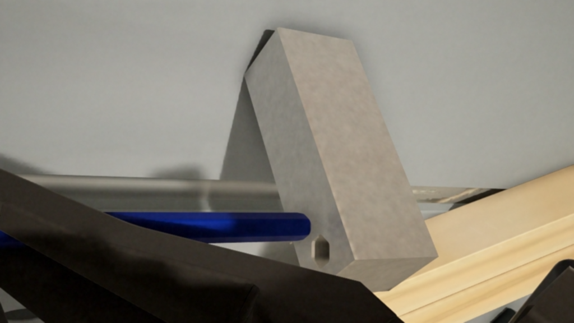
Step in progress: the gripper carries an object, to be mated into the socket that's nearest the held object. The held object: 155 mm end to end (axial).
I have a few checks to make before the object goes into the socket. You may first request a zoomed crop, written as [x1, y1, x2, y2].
[220, 110, 390, 280]
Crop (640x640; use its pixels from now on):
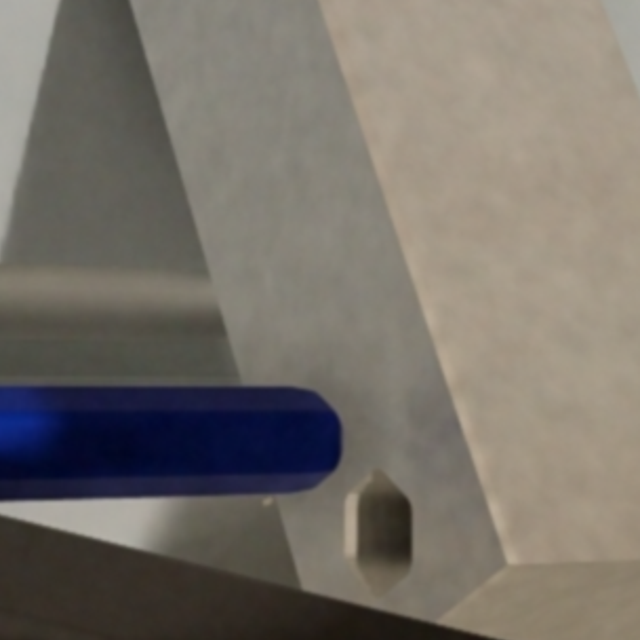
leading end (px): (326, 439)
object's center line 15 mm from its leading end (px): (124, 441)

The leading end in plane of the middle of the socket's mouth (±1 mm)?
no
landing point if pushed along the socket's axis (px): (391, 439)
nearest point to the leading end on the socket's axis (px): (313, 535)

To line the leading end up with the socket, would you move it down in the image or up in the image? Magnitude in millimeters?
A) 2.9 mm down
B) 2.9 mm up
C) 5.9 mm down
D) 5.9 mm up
C

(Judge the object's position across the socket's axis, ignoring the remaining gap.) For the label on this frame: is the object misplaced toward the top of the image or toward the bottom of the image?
Top

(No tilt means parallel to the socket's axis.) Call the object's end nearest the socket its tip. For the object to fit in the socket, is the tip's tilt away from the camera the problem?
Yes

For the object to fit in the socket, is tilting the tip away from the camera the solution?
No

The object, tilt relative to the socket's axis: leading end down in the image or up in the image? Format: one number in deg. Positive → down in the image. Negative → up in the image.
0

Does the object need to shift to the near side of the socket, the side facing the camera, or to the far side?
far

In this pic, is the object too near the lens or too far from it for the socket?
Too near
